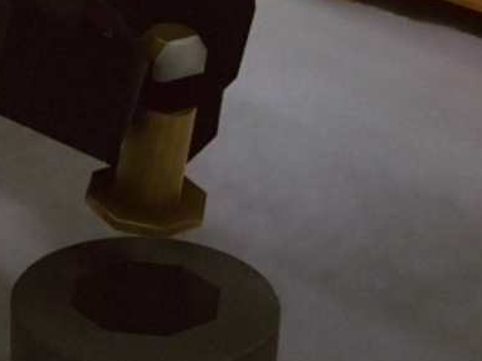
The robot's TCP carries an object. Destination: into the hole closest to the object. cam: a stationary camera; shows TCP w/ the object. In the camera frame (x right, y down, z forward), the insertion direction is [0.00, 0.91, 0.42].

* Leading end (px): (145, 205)
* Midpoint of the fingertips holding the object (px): (186, 93)
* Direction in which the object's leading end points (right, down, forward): [-0.11, 0.85, 0.52]
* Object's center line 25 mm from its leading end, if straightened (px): (151, 51)
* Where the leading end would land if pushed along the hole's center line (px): (141, 281)
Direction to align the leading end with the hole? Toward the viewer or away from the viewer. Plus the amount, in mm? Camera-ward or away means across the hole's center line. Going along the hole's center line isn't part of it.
Toward, 4.9 mm
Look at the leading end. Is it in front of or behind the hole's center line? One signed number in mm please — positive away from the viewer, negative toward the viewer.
4.9
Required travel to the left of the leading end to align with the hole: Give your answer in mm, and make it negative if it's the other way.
-0.6
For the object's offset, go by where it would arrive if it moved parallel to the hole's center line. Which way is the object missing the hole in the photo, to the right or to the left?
It's missing it to the left.
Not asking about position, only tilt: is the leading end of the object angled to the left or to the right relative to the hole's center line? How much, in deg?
Left, 6.4°
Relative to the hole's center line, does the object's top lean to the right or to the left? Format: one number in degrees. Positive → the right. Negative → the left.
6.4
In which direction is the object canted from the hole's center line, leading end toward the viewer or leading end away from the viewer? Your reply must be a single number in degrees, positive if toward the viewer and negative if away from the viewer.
-6.5
